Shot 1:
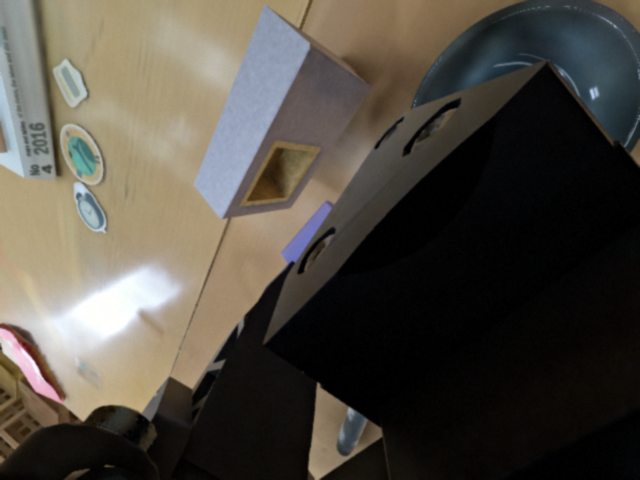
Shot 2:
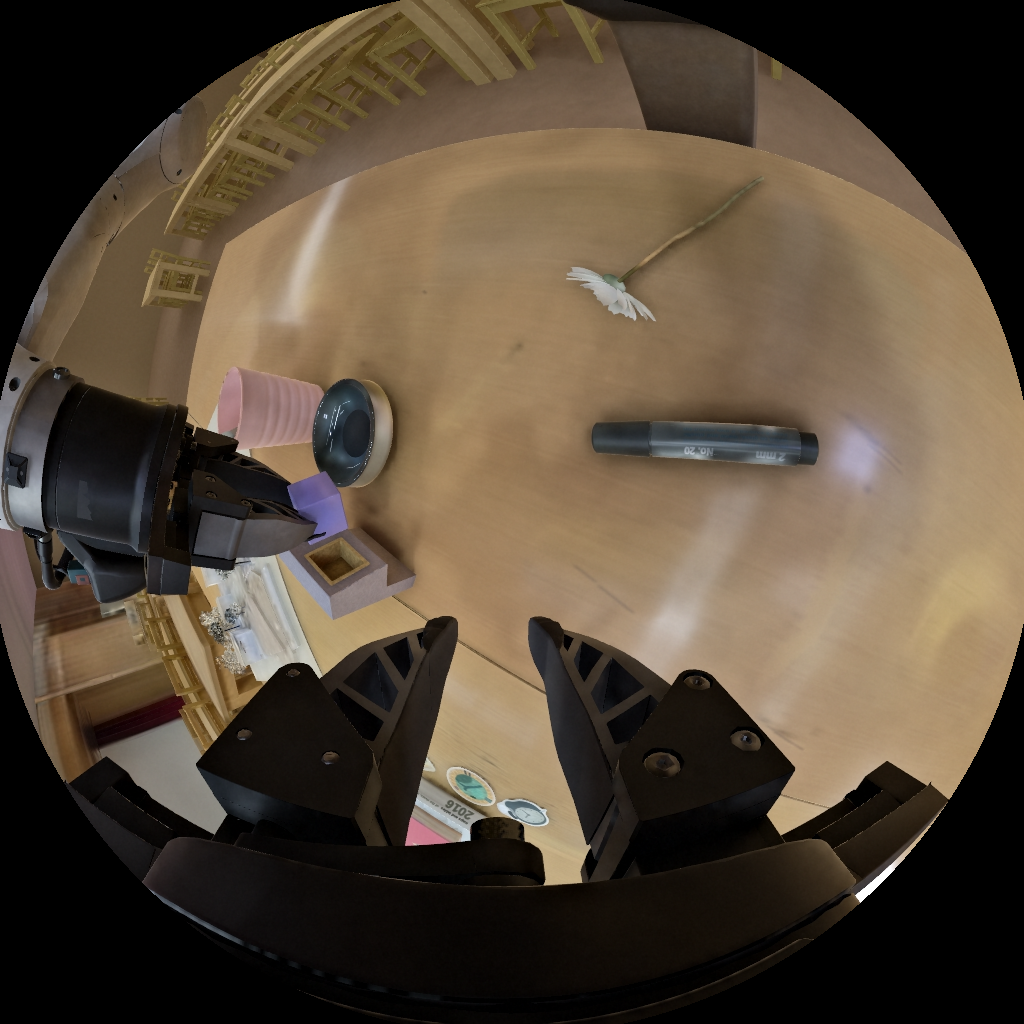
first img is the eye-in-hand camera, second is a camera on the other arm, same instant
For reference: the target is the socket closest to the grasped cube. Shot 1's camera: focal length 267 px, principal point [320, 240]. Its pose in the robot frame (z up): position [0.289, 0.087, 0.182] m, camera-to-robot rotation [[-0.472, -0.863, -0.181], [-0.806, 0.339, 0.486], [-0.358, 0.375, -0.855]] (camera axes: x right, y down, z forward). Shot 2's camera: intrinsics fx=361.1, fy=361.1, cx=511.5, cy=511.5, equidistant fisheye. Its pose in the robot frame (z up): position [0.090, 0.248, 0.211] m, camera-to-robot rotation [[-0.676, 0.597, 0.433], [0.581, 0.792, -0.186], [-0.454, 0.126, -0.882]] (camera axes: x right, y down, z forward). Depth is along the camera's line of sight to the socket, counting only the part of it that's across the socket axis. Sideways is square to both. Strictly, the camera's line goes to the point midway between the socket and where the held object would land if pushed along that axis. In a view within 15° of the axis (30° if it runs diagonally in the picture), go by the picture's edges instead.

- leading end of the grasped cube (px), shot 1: [319, 231]
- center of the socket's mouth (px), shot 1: [281, 176]
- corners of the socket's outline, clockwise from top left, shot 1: [276, 147], [315, 152], [285, 197], [246, 201]
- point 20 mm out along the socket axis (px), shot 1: [306, 203]
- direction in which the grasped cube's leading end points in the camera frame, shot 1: [-0.57, -0.71, 0.42]
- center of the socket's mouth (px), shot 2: [336, 559]
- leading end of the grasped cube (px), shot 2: [322, 524]
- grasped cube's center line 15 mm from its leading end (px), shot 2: [317, 506]
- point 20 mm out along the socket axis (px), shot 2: [335, 538]
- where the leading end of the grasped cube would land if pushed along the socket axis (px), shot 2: [325, 564]
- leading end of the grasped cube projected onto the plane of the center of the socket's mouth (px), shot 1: [269, 175]
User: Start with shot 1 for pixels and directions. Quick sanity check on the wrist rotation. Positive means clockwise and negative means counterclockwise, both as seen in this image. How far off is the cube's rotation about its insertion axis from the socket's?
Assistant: 13°
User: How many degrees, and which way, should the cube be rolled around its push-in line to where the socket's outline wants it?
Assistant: 13° counterclockwise.
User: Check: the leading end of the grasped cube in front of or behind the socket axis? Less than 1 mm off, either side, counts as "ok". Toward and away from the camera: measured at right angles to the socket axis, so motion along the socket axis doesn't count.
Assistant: in front
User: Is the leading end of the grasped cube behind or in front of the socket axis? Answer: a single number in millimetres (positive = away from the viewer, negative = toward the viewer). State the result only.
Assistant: -8.3
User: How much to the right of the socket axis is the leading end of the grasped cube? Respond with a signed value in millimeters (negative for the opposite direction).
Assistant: -4.0
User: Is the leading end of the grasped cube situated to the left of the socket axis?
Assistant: yes
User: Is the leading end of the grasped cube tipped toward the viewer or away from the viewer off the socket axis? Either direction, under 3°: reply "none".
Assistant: away
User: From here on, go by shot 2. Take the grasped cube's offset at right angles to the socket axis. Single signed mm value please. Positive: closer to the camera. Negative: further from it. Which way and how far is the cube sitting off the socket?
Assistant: 4.1
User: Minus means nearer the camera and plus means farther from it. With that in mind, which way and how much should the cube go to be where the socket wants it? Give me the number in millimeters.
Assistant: +4.1 mm
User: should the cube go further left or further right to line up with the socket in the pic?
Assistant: further right
